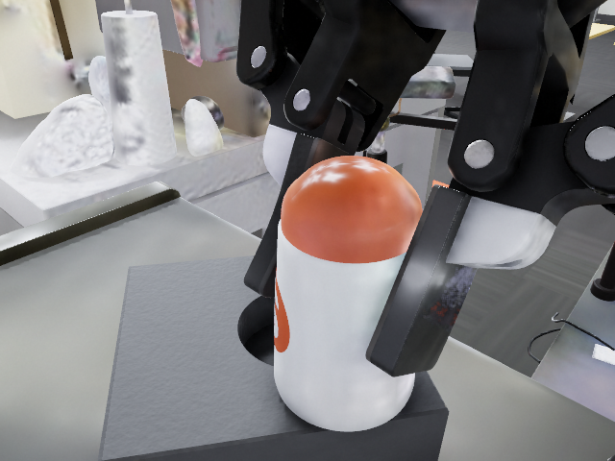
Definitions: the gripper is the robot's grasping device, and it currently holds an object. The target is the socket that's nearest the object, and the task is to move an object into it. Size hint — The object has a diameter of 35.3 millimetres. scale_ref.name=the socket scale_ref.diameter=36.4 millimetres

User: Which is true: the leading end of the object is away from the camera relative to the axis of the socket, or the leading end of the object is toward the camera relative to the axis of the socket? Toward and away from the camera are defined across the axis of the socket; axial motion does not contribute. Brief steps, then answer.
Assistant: Leading end at [343, 374], socket at [300, 324]
Gap along the axis ≈ 1.0 mm
Pushed straight in, it lands at [343, 377]
Its miss has a component of 50.4 px toward the camera
Scale that way ≈ 2.56 px/mm
Offset = 50.4 / 2.56 = 19.7 mm
So: Toward
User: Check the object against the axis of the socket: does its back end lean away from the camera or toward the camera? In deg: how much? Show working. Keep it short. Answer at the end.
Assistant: If it were straight, the object would be seen about 45° from end-on
It's seen about 43° from end-on
Its back end leans 45 - 43 = 2° toward the camera, so its leading end points away from the camera
So: Toward, 2°
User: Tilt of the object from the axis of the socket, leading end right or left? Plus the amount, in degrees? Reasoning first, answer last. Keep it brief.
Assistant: Leading end at [343, 374]
50 mm back along its center line: [351, 203]
If it were straight, that would be at [357, 199]
The difference has a component of 6.4 px left
At about 4.87 px/mm, that's 6.4 / 4.87 = 1.3 mm
Its back end leans asin(1.3 / 50) = 1° that way, so its leading end points right
So: Right, 1°
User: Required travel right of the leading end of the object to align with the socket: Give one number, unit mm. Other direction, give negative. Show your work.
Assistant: Leading end at [343, 374], socket at [300, 324]
Gap along the axis ≈ 1.0 mm
Pushed straight in, it lands at [343, 377]
Its miss has a component of 44.9 px right
Scale that way ≈ 3.67 px/mm
Offset = 44.9 / 3.67 = 12.2 mm
So: -12.2
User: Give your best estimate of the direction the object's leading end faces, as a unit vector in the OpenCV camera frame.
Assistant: [0.00, 0.85, 0.53]
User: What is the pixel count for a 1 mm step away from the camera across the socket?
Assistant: 2.3
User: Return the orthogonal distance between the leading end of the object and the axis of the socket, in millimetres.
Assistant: 23.2 mm
